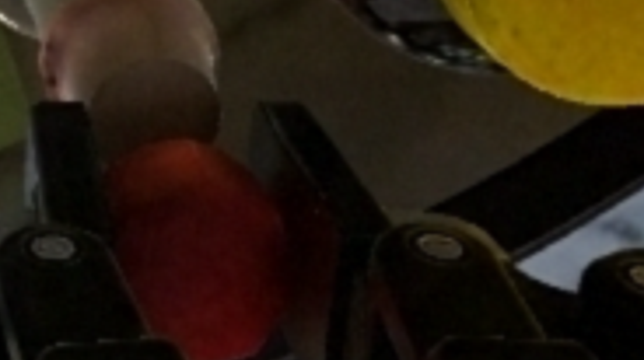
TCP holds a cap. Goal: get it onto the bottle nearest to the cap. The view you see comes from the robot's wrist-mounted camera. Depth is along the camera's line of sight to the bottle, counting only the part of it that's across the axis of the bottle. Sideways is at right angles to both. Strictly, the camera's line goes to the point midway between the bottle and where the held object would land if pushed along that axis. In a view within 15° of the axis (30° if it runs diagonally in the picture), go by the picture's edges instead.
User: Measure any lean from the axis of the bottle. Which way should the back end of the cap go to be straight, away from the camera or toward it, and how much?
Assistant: Away from the camera, 5 degrees.
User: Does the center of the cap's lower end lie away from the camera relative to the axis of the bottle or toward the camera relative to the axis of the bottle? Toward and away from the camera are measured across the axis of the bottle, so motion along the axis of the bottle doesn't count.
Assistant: Away
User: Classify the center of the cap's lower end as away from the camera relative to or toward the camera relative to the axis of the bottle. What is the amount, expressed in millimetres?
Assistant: Away, 9.9 mm
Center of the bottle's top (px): (154, 120)
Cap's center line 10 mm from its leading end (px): (187, 265)
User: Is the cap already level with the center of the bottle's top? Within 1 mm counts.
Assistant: No
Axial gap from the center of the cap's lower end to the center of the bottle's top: 10.4 mm
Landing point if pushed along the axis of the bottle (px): (156, 188)
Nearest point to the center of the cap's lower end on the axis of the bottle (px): (169, 157)
